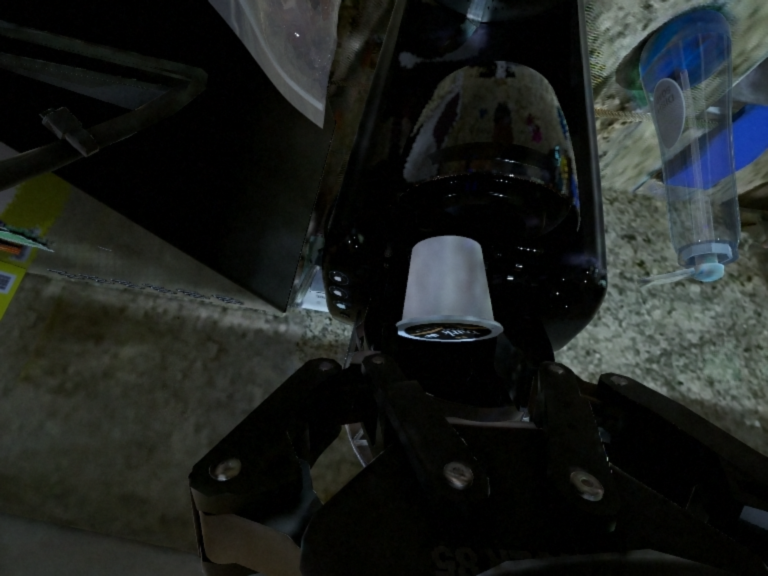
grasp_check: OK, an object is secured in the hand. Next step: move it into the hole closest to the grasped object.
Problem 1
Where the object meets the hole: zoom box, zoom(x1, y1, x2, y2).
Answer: zoom(330, 130, 580, 380)
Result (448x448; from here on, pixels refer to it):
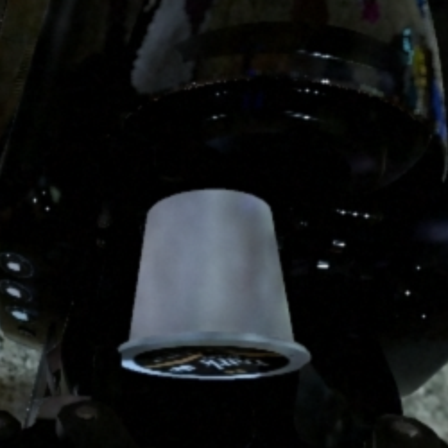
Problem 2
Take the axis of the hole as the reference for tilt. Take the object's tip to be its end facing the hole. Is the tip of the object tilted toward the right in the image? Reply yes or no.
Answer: no
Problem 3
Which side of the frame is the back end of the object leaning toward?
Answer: Right
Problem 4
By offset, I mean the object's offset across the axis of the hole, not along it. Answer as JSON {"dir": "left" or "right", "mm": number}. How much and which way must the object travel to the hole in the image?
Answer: {"dir": "right", "mm": 14.1}
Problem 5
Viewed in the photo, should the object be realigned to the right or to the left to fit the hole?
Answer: Right
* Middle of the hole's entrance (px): [262, 176]
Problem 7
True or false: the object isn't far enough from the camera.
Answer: False
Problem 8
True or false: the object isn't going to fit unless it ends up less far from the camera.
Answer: True
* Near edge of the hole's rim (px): [271, 132]
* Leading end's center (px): [208, 217]
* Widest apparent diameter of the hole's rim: 168 px
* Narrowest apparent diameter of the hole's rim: 78 px
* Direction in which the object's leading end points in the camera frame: [0.05, -0.95, 0.32]
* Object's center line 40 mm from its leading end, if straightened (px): [191, 350]
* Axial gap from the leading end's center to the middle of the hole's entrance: 12.6 mm
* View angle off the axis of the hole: 62.1°
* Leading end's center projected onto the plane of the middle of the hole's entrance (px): [212, 179]
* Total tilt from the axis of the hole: 7.3°
